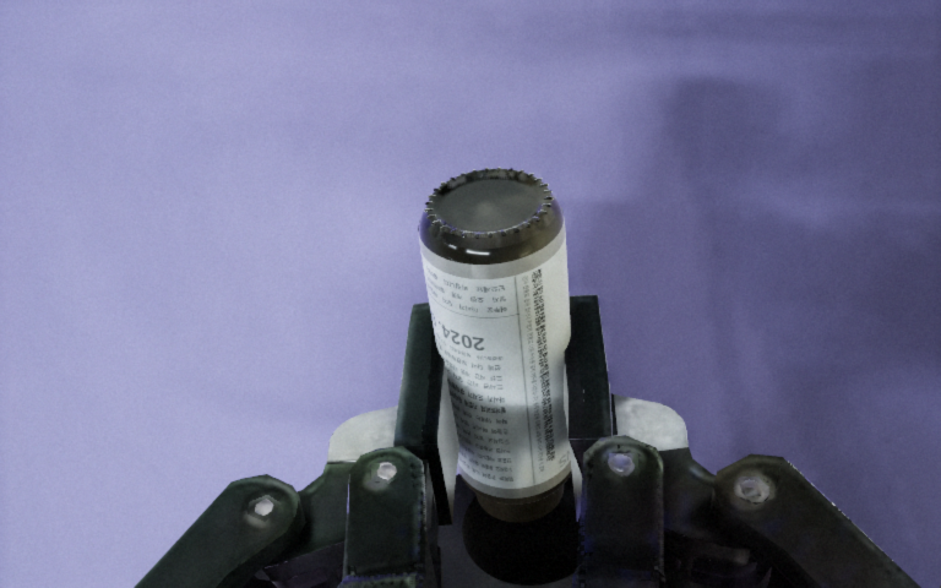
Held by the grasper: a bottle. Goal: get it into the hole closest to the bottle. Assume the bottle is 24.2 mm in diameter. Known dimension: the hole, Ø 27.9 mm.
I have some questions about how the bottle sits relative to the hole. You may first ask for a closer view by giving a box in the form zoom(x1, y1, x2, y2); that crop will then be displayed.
zoom(280, 28, 840, 588)
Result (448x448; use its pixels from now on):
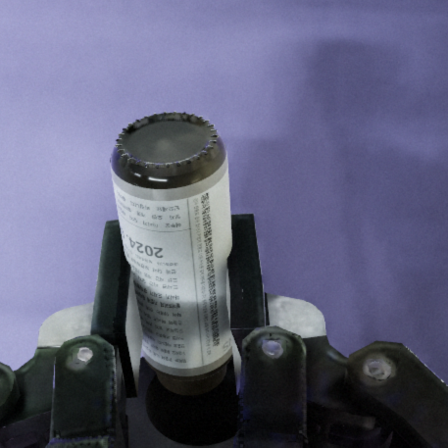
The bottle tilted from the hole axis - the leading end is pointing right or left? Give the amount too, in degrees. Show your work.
Leading end at (191, 367)
50 mm back along its center line: (174, 215)
If it were straight, that would be at (170, 217)
The difference has a component of 4.8 px right
At about 4.61 px/mm, that's 4.8 / 4.61 = 1.0 mm
Its rear end leans asin(1.0 / 50) = 1° that way, so its leading end points left
Final answer: 1° left
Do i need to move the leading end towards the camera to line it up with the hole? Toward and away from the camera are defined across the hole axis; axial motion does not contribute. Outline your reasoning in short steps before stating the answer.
Leading end at (191, 367), hole at (201, 397)
Gap along the axis ≈ 0.5 mm
Pushed straight in, it lands at (191, 368)
Its miss has a component of 30.0 px away from the camera
Scale that way ≈ 3.16 px/mm
Offset = 30.0 / 3.16 = 9.5 mm
Final answer: Yes
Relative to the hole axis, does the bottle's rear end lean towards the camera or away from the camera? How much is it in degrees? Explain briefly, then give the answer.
If it were straight, the bottle would be seen about 40° from end-on
It's seen about 41° from end-on
Its rear end leans 41 - 40 = 1° away from the camera, so its leading end points towards the camera
Final answer: 1° away
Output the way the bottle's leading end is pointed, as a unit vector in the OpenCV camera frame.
[0.10, 0.78, 0.61]
